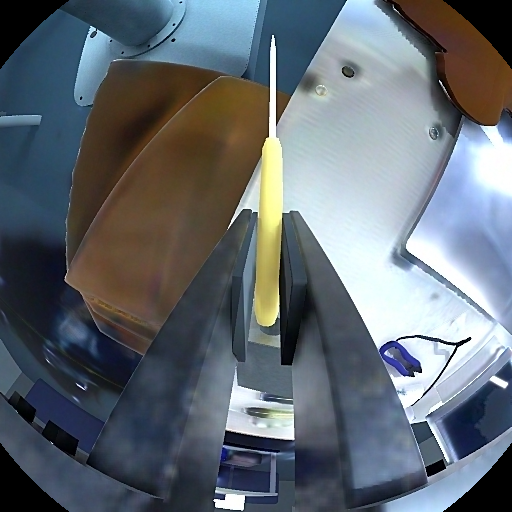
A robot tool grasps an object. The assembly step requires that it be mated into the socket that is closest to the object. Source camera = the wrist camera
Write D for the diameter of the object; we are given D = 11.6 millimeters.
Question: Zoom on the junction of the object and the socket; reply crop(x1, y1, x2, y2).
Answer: crop(190, 230, 320, 360)
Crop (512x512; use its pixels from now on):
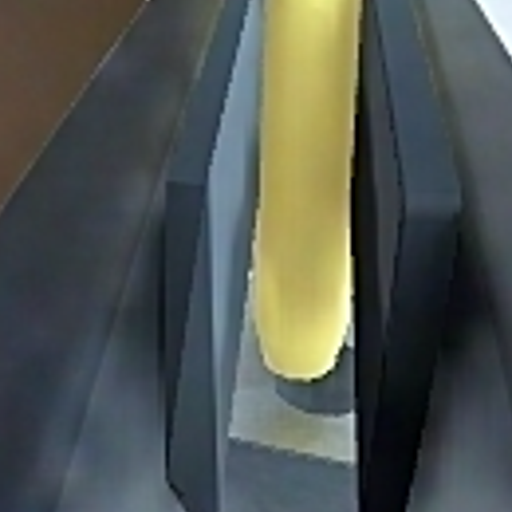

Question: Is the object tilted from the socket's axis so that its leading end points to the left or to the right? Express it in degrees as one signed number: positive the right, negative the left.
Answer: 1

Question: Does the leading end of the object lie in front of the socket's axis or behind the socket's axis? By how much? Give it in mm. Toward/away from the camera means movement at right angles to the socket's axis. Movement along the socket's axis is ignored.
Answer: 2.1 mm in front

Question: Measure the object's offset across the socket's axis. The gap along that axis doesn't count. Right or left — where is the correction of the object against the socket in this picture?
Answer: Right
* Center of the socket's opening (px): [326, 376]
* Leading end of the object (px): [299, 367]
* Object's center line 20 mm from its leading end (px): [305, 236]
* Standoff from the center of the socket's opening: 3.2 mm
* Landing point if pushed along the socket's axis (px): [297, 385]
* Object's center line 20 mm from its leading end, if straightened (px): [307, 239]
